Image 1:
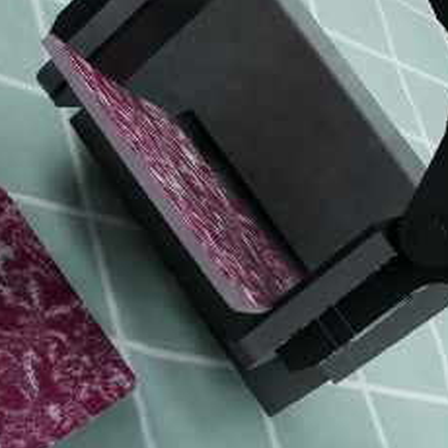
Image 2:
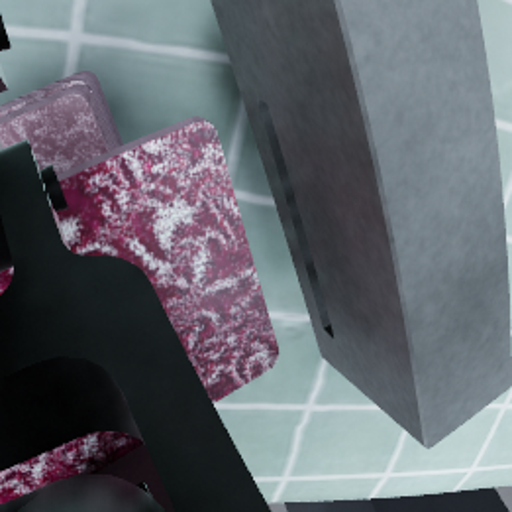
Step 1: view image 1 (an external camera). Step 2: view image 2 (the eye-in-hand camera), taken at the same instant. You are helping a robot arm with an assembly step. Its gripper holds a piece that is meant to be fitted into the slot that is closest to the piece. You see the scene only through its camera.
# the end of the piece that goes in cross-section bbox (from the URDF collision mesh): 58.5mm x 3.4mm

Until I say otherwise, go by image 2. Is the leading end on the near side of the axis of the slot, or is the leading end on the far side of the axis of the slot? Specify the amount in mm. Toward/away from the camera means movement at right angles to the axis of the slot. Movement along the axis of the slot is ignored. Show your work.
Image 2: leading end at (248, 245), slot at (299, 229)
Image 1: leading end at (236, 208), slot at (255, 213)
Let g be the gap along the axis, d the offset away from image 2's camera, and s the offset downward in image 2
s ≈ -1.8 mm
In image 2 it looks 10.8 mm out along the axis: 0.93 g + 0.36 d = 10.8
In image 1 it looks -2.4 mm across the axis (down is positive): 0.74 d + 0.68 s = -2.4
Solving: g = 12.2 mm, d = -1.6 mm
So: near side, 1.6 mm

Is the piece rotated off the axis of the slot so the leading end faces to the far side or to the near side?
far side
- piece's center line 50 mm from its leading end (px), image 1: (187, 187)
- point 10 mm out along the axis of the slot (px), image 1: (243, 217)
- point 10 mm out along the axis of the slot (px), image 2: (259, 249)
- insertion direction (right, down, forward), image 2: [0.85, -0.47, 0.25]
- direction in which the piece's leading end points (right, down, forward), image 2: [0.78, -0.46, 0.42]
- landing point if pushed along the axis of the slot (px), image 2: (297, 220)
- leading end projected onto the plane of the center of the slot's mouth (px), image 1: (250, 204)
